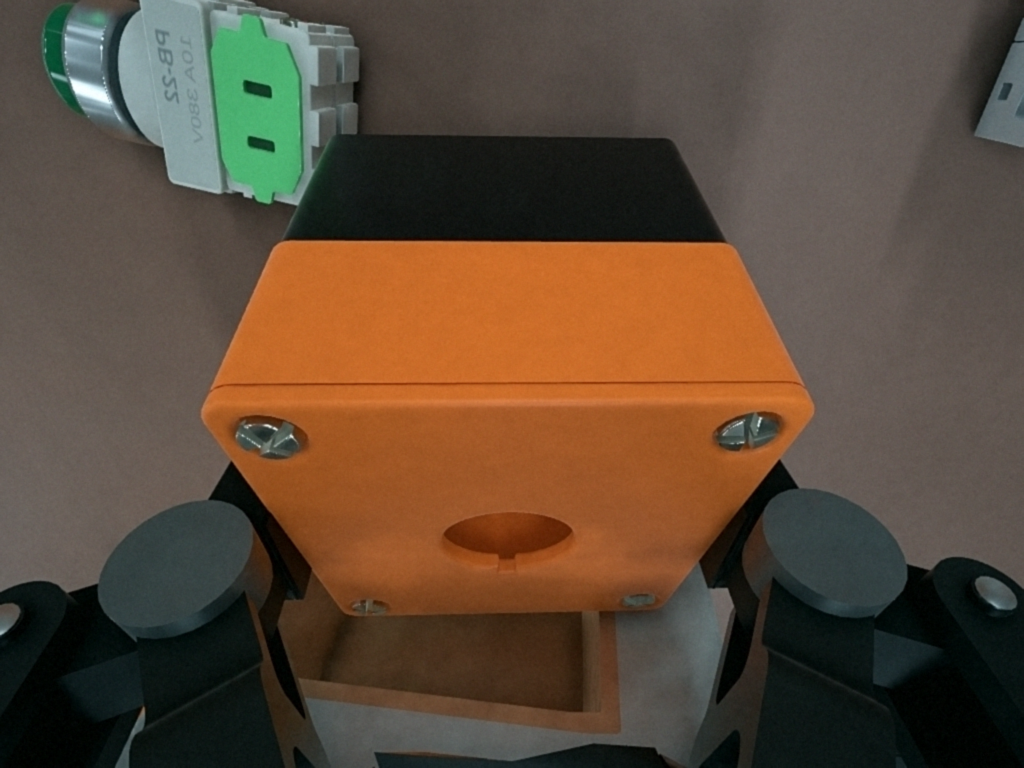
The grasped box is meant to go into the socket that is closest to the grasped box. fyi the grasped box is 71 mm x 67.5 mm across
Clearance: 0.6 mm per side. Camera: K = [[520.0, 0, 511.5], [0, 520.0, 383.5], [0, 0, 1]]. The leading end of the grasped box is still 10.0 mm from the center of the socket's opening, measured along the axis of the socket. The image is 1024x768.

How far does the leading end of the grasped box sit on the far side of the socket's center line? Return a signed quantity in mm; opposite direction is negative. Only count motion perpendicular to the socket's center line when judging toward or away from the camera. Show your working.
Leading end at [502, 482], socket at [453, 552]
Gap along the axis ≈ 10.0 mm
Pushed straight in, it lands at [502, 509]
Its miss has a component of 40.7 px away from the camera
Scale that way ≈ 2.95 px/mm
Offset = 40.7 / 2.95 = 13.8 mm
Final answer: 13.8
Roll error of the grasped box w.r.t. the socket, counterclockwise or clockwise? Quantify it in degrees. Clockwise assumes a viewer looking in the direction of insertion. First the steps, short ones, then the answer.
Across its leading end, its midline runs from [370, 484] to [631, 481]
Matched to the socket, that would run from [375, 467] to [633, 499]
So it's rolled about 9° counterclockwise
Final answer: Counterclockwise, 9 degrees
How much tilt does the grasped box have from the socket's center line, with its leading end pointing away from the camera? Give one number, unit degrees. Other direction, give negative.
17
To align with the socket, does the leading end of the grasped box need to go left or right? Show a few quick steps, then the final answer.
Leading end at [502, 482], socket at [453, 552]
Gap along the axis ≈ 10.0 mm
Pushed straight in, it lands at [502, 509]
Its miss has a component of 50.1 px right
Scale that way ≈ 3.81 px/mm
Offset = 50.1 / 3.81 = 13.1 mm
Final answer: Left
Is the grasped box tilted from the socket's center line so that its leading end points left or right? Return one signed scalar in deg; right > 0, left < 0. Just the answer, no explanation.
1
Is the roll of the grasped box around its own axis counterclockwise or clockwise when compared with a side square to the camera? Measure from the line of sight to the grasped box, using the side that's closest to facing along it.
Counterclockwise
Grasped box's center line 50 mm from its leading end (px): [505, 353]
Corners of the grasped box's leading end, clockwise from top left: [386, 387], [613, 386], [657, 610], [349, 617]
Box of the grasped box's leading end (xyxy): [349, 386, 657, 617]
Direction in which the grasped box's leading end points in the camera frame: [-0.03, 0.64, 0.77]
